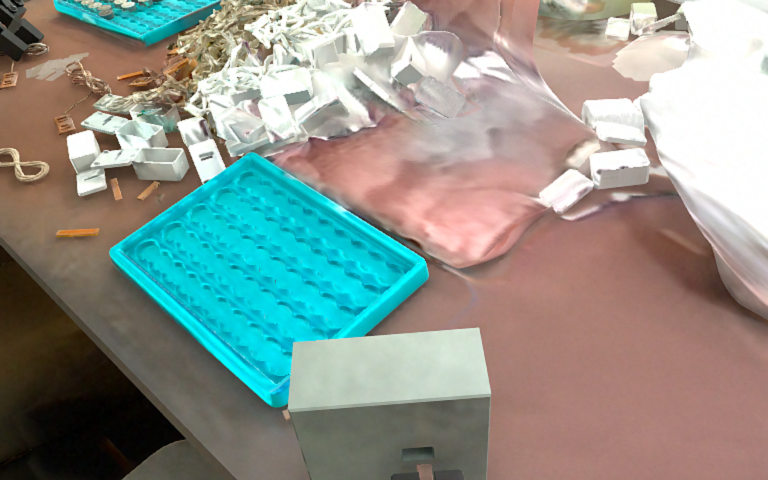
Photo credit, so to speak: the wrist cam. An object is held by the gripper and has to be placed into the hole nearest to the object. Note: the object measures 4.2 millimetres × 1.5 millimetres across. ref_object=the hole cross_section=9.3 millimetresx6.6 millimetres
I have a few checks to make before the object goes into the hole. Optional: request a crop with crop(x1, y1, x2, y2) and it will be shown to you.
crop(370, 380, 470, 480)
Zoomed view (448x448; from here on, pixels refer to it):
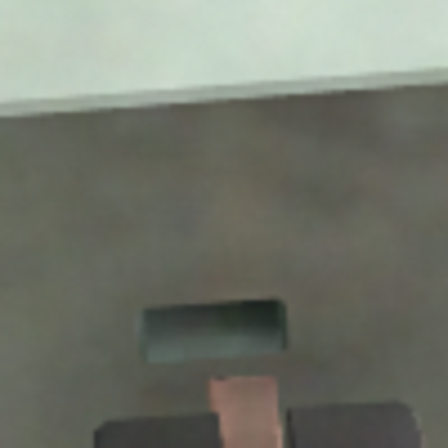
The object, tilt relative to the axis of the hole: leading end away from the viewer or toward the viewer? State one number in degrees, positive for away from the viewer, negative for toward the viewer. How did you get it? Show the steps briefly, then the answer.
If it were straight, the object would be seen about 61° from end-on
It's seen about 67° from end-on
Its back end leans 67 - 61 = 6° away from the viewer, so its leading end points toward the viewer
=> -6
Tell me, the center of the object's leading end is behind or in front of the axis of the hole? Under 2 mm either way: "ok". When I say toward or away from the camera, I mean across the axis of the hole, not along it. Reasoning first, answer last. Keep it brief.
Leading end at (241, 381), hole at (212, 331)
Gap along the axis ≈ 1.4 mm
Pushed straight in, it lands at (239, 360)
Its miss has a component of 31.7 px away from the viewer
Scale that way ≈ 8.33 px/mm
Offset = 31.7 / 8.33 = 3.8 mm
=> Behind
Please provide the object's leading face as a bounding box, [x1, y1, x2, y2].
[207, 374, 275, 388]
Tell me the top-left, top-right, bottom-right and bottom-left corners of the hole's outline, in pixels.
(133, 308), (286, 297), (289, 352), (140, 363)
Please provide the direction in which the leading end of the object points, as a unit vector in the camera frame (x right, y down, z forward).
[-0.04, -0.74, 0.67]
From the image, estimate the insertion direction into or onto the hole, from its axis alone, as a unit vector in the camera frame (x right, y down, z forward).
[-0.04, -0.67, 0.74]
